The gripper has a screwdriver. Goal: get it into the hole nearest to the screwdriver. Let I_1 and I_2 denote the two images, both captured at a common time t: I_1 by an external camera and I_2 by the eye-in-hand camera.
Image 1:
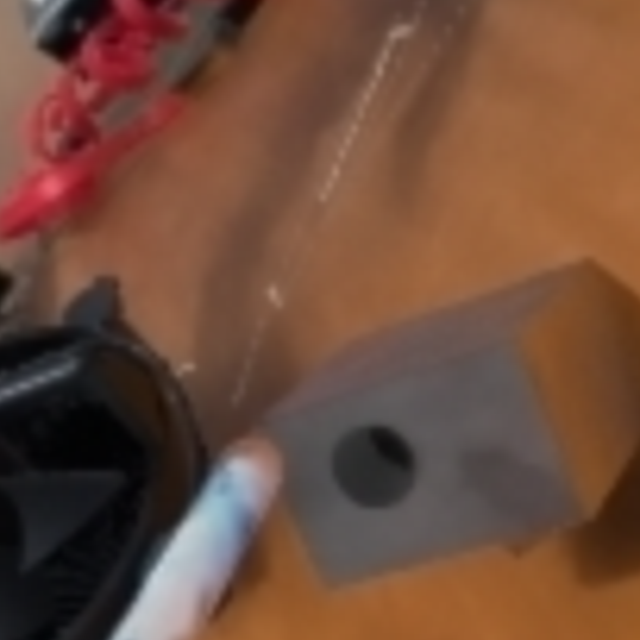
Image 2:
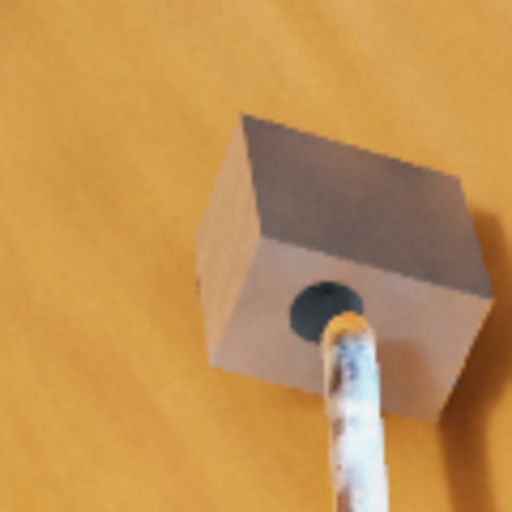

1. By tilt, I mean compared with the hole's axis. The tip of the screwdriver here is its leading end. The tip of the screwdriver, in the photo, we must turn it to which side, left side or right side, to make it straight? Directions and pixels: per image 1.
right

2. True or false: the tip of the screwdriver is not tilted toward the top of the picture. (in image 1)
False

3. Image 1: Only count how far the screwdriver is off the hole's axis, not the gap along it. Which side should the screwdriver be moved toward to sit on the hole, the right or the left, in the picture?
right

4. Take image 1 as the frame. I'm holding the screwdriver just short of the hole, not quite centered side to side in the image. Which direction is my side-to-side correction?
Rightward.

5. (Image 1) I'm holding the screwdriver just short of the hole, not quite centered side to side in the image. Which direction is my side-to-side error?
Leftward.

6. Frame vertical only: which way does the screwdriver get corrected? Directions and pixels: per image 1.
Toward the bottom
